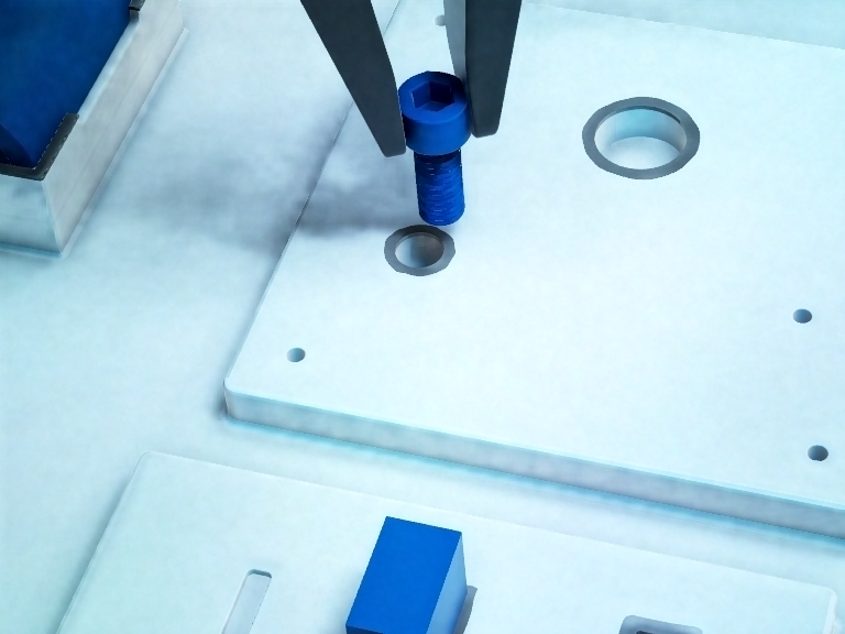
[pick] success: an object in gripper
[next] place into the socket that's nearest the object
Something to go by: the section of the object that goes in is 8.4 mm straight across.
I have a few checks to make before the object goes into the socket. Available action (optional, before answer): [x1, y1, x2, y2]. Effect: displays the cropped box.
[340, 70, 610, 340]
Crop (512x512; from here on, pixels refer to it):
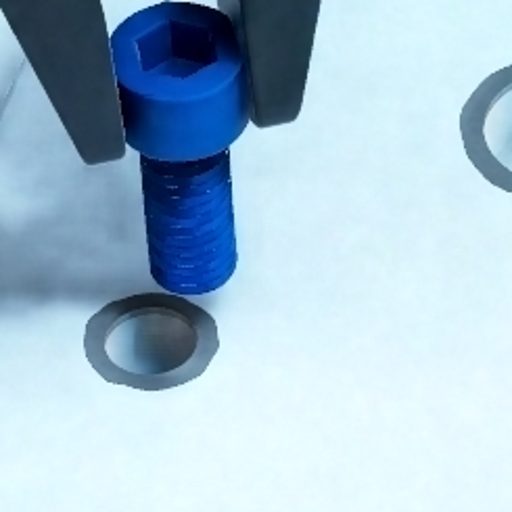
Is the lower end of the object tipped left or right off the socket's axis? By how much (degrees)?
0 degrees
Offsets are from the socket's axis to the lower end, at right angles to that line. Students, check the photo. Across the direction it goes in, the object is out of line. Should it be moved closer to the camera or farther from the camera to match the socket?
Closer
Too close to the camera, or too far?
Too far.
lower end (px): (193, 266)
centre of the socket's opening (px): (151, 340)
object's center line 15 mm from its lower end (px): (184, 156)
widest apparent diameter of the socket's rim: 93 px
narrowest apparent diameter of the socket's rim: 66 px
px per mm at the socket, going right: 10.6
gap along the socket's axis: 5.3 mm
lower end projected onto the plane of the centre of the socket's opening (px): (196, 306)
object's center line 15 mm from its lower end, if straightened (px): (185, 151)
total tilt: 3 degrees
